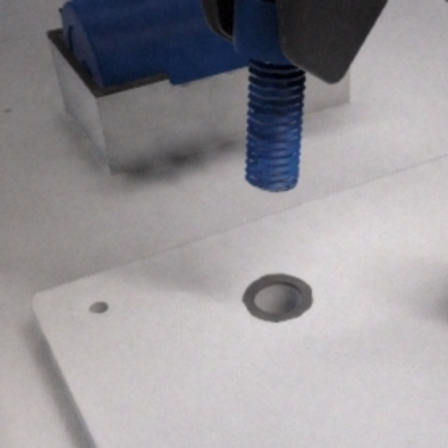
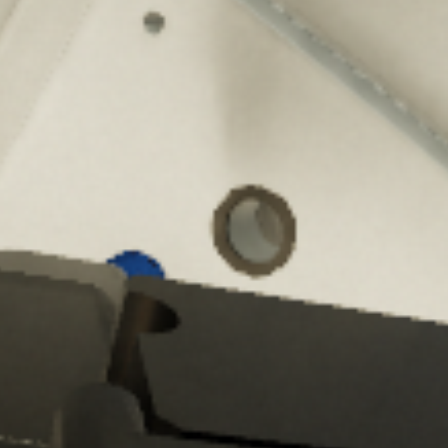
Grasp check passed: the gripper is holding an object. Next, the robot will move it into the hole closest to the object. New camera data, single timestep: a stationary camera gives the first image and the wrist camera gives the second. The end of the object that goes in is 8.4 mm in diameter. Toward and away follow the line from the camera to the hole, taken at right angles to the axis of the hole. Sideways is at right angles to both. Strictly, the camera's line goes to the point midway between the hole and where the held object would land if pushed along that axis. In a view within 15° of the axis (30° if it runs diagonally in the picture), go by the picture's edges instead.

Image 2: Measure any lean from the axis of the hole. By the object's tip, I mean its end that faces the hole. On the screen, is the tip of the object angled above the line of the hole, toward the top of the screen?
Yes
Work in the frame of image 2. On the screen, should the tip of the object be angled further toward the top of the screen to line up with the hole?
No
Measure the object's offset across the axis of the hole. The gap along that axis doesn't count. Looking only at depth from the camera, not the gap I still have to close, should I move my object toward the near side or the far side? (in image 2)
Toward the near side.
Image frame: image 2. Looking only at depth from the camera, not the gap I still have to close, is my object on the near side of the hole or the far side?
It's on the far side.
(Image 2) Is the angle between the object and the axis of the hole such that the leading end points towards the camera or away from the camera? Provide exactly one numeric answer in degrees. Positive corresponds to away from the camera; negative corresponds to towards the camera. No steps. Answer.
+7.5
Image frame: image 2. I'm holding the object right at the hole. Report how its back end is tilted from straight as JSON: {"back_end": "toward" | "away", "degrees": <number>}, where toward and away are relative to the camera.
{"back_end": "toward", "degrees": 7.5}
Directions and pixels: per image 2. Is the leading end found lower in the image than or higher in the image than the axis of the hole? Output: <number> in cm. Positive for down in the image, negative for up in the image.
+0.03
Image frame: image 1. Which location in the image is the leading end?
(271, 181)
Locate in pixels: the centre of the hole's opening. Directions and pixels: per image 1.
(278, 297)
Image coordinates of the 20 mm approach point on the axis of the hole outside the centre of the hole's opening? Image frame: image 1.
(272, 204)
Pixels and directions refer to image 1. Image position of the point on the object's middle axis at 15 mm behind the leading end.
(277, 86)
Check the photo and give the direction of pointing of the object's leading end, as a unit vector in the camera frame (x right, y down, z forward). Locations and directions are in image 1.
[-0.09, 0.81, 0.57]
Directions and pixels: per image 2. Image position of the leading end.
(135, 283)
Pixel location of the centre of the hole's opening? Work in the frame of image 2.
(253, 231)
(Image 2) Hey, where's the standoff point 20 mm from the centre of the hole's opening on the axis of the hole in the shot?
(181, 261)
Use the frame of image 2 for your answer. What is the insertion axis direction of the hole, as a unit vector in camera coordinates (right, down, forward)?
[0.56, -0.18, 0.81]
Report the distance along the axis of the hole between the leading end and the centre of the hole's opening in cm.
2.64 cm
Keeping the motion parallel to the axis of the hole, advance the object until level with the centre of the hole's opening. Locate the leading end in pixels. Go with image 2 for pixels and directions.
(236, 240)
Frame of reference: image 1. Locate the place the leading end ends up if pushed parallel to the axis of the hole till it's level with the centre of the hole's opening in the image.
(279, 308)
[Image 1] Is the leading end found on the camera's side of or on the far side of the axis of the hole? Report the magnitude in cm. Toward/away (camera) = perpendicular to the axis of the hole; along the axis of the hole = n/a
0.30 cm to the camera's side
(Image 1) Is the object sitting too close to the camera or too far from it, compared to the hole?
Too close
